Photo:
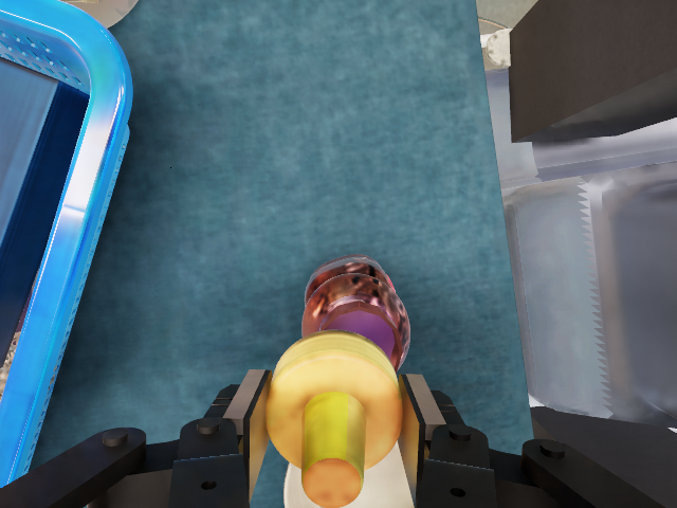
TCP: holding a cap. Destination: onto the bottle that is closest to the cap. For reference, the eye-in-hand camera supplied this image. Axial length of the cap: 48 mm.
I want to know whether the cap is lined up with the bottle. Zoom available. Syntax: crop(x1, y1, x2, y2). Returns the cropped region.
crop(140, 198, 450, 508)
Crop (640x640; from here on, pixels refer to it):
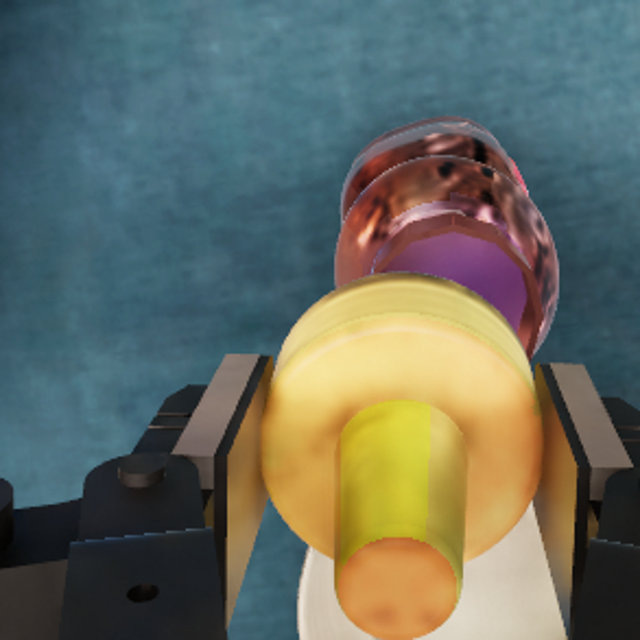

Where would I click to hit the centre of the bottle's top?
(452, 315)

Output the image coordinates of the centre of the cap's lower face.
(403, 389)

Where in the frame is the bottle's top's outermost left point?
(362, 320)

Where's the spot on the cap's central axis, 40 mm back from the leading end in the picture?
(399, 547)

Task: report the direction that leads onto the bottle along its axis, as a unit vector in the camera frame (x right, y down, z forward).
[0.00, -0.07, 1.00]

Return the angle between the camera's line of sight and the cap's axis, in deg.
27°

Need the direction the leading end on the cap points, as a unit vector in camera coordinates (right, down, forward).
[0.01, -0.21, 0.98]

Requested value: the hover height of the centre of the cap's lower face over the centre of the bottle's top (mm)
35.1 mm

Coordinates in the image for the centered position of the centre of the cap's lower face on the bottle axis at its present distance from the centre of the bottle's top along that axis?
(461, 373)

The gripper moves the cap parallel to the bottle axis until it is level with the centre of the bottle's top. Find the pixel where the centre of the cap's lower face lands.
(404, 328)

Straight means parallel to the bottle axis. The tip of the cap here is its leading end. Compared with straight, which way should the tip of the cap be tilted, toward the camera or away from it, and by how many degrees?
Away from the camera, 8°

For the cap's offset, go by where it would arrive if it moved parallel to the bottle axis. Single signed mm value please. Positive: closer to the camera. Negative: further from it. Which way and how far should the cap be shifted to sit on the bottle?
2.1

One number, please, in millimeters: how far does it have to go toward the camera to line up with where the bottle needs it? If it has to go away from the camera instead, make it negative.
+2.1 mm

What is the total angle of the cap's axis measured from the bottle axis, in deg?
8°
